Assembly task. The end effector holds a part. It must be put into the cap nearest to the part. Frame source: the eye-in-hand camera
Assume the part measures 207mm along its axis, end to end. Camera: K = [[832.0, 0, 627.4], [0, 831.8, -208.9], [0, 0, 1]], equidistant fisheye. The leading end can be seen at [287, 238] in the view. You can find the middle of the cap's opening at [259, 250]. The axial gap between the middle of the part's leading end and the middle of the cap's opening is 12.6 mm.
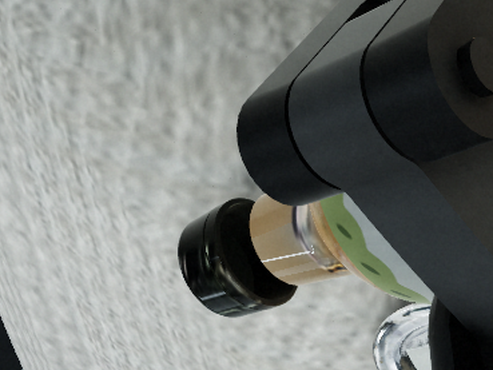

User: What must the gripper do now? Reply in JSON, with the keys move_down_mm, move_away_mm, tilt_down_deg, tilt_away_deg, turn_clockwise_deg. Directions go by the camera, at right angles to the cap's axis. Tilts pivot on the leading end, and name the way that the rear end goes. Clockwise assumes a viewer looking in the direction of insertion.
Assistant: {"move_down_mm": 0.1, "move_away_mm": 1.9, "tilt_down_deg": -2, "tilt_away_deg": 6, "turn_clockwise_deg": 0}
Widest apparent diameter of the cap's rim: 106 px
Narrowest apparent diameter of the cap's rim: 64 px
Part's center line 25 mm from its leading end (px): [354, 212]
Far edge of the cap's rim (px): [288, 238]
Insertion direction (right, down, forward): [-0.85, 0.52, 0.04]
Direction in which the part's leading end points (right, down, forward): [-0.85, 0.51, 0.15]
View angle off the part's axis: 46°
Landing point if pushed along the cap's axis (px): [255, 252]
